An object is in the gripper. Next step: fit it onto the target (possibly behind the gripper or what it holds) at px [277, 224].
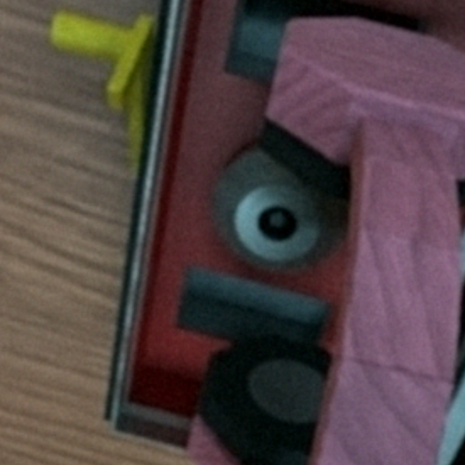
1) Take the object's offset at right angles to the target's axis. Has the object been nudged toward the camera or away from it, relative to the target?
Toward it
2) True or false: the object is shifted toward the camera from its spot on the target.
True
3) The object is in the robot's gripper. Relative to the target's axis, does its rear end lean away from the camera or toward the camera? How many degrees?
Away, 1°
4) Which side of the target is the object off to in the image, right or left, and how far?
Right, 13 mm
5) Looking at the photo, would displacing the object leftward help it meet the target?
Yes
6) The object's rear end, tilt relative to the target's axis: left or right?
Right
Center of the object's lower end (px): [326, 239]
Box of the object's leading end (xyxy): [242, 14, 442, 400]
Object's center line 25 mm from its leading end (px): [324, 296]
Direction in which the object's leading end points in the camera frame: [0.09, -0.56, 0.82]
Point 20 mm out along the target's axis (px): [266, 262]
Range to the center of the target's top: 19.3 cm
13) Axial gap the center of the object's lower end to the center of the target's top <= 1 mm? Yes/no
No
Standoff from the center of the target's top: 8 mm
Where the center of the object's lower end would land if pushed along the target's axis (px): [328, 225]
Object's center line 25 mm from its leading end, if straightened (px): [318, 293]
